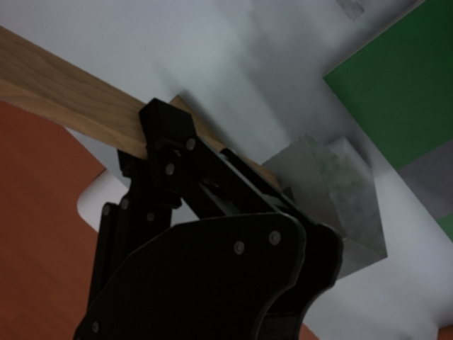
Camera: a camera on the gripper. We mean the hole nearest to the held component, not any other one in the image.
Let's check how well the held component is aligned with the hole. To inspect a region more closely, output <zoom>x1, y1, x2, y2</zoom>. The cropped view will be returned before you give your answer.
<zoom>230, 130, 380, 280</zoom>
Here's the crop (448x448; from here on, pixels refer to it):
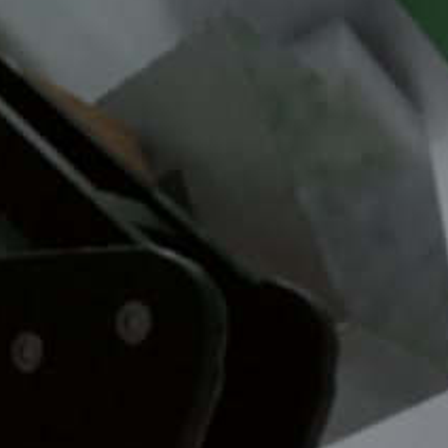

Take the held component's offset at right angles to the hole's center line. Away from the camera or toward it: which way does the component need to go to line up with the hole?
toward

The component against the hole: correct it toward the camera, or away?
toward the camera

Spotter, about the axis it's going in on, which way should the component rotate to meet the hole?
Clockwise

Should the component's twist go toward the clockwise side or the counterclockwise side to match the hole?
clockwise

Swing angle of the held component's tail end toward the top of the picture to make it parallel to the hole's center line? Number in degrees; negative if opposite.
+1

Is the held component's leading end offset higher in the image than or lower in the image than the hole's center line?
Higher

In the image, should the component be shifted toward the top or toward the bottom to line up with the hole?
Toward the bottom

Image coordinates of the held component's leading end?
[137, 189]

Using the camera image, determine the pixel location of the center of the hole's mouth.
[180, 242]

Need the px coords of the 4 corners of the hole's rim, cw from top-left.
[141, 189], [179, 164], [224, 301], [182, 324]

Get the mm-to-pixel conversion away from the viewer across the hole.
5.1

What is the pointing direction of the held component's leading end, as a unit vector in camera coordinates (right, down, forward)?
[0.67, 0.32, 0.67]

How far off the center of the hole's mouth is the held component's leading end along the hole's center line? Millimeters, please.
1.2 mm

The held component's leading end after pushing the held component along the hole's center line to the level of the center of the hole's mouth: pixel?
[142, 192]
